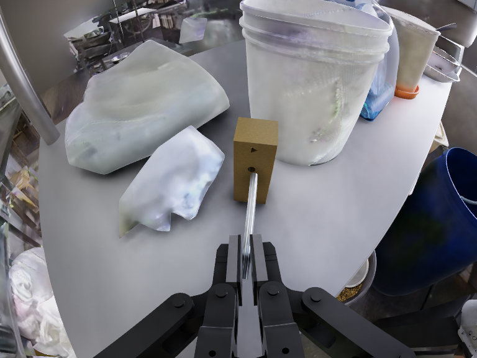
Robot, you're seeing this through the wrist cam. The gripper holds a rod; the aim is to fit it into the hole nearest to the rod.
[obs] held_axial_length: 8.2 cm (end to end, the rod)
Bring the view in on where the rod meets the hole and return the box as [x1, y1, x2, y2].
[200, 140, 300, 240]
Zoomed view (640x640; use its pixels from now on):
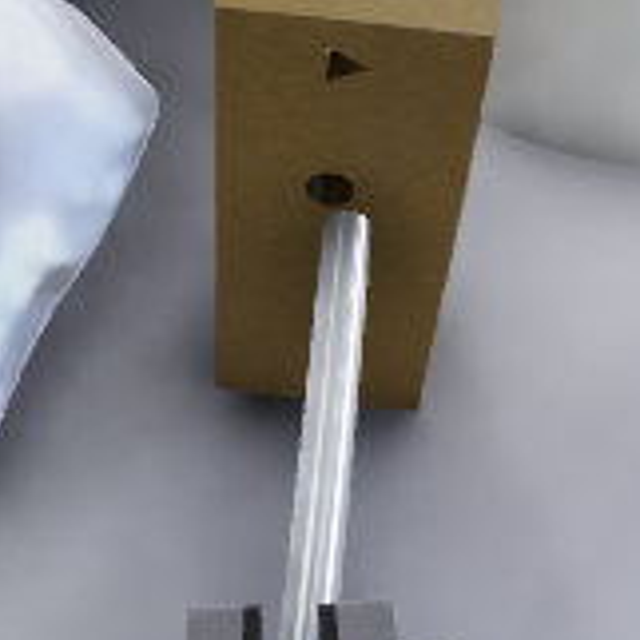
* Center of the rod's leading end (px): (347, 225)
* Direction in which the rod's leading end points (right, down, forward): [0.11, -0.79, 0.60]
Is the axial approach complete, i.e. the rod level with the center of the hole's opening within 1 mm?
No
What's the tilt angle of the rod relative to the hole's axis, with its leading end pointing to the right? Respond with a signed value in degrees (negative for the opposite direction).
-0.9
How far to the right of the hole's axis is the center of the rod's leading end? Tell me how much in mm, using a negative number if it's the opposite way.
2.7
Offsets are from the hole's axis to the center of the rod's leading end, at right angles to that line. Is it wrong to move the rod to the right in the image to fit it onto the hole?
Yes
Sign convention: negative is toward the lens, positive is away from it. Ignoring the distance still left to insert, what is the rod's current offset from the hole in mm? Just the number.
2.0
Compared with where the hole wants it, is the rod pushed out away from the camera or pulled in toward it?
Pushed out
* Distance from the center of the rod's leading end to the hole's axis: 3.3 mm
